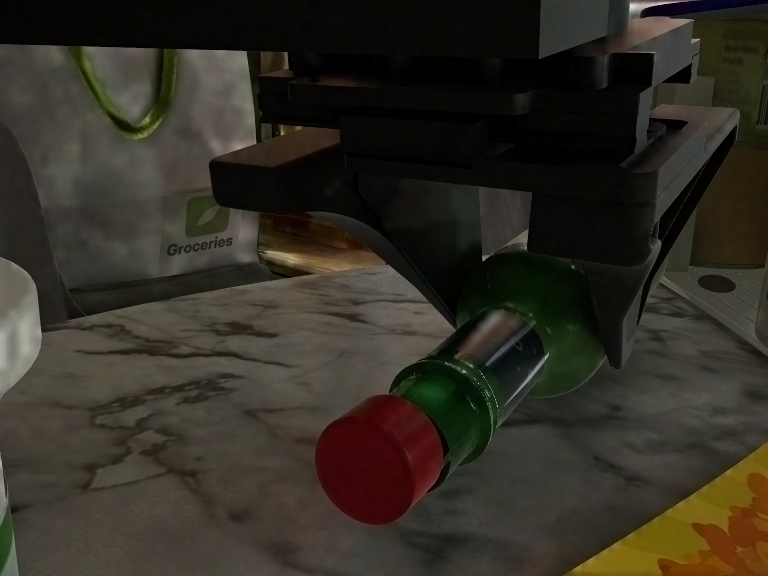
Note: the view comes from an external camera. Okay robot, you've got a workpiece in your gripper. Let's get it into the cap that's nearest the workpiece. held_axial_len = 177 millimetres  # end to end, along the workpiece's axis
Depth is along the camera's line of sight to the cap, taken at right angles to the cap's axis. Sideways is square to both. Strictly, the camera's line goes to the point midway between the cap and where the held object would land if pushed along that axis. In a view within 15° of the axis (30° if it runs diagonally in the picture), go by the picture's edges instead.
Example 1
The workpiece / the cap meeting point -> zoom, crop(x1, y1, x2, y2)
crop(230, 270, 520, 560)
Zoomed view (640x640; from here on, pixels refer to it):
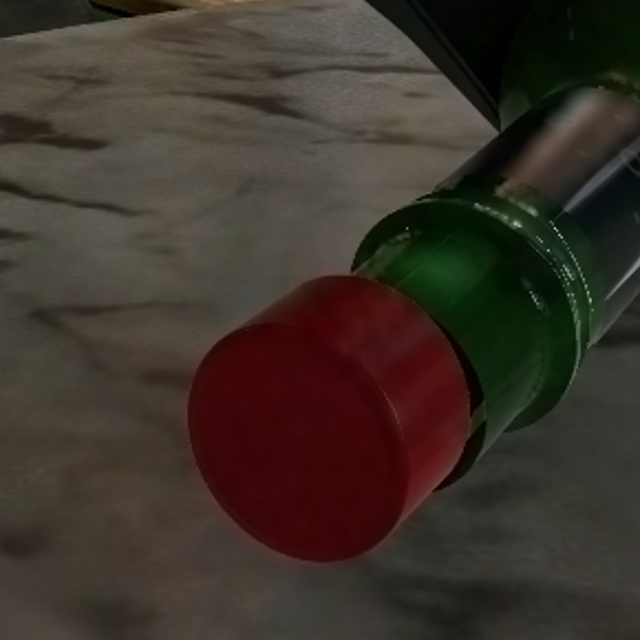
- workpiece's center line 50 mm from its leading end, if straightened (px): (568, 232)
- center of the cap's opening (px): (361, 387)
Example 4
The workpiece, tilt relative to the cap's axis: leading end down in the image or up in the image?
down
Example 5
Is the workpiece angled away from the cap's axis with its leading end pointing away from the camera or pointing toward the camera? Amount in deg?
away, 4°
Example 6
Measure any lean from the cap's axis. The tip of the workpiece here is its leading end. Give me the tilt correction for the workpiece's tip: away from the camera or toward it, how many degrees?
Toward the camera, 4°
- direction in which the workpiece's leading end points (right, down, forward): [-0.49, 0.29, -0.82]
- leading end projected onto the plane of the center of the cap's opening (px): (366, 409)
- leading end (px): (384, 393)
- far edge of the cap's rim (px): (293, 446)
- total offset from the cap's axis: 2 mm
